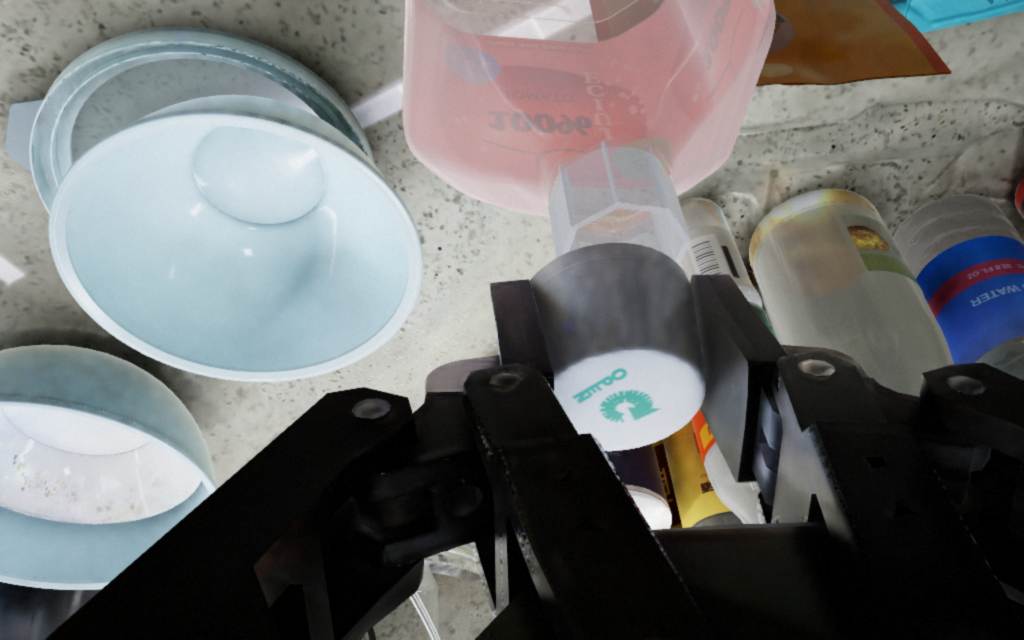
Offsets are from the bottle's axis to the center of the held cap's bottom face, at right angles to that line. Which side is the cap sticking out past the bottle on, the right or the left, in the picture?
left

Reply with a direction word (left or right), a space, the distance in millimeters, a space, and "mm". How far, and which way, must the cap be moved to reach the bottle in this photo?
right 5.9 mm

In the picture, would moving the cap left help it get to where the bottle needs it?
No

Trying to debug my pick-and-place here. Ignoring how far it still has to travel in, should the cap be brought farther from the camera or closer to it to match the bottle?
Farther
